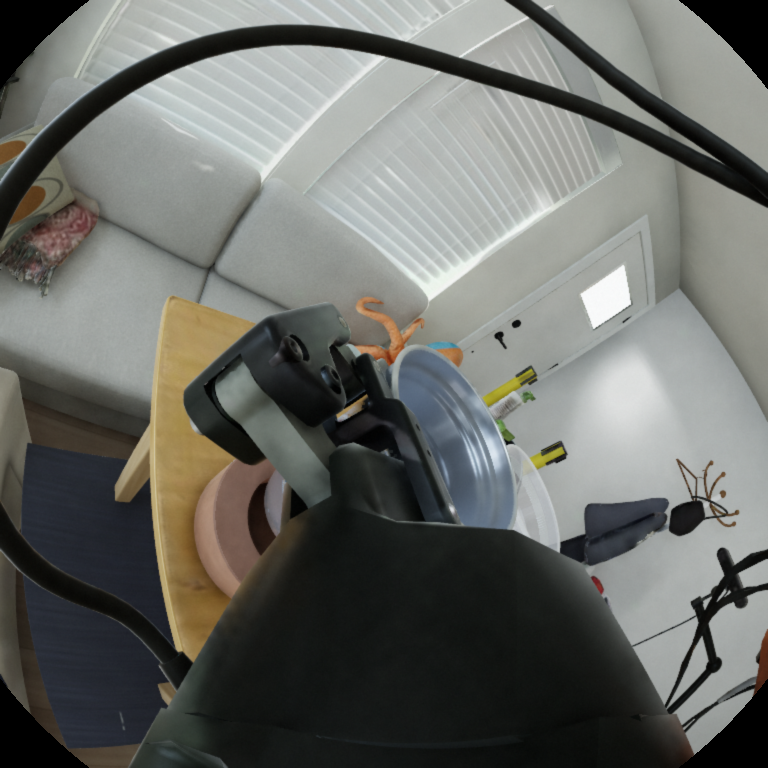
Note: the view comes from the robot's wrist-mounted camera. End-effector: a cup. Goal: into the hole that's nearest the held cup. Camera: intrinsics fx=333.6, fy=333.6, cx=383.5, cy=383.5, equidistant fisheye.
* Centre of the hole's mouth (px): (297, 524)
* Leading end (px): (307, 509)
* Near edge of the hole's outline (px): (252, 542)
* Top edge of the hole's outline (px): (276, 474)
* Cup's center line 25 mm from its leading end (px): (330, 499)
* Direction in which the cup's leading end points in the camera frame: [-0.72, 0.48, 0.51]
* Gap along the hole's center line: 5 mm
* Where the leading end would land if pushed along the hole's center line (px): (303, 510)
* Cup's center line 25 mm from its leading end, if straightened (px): (330, 498)
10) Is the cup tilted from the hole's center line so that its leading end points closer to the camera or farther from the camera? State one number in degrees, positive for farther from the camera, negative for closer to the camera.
1
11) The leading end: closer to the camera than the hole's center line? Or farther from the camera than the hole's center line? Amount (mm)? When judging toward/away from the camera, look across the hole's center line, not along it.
9 mm farther
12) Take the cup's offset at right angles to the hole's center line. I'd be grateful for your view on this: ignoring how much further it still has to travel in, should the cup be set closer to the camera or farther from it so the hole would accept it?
closer
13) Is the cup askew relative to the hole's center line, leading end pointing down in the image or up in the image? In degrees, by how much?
1° up
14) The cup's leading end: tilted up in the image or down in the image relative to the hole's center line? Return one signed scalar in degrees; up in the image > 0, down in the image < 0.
1
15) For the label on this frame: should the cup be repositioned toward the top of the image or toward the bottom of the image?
Bottom
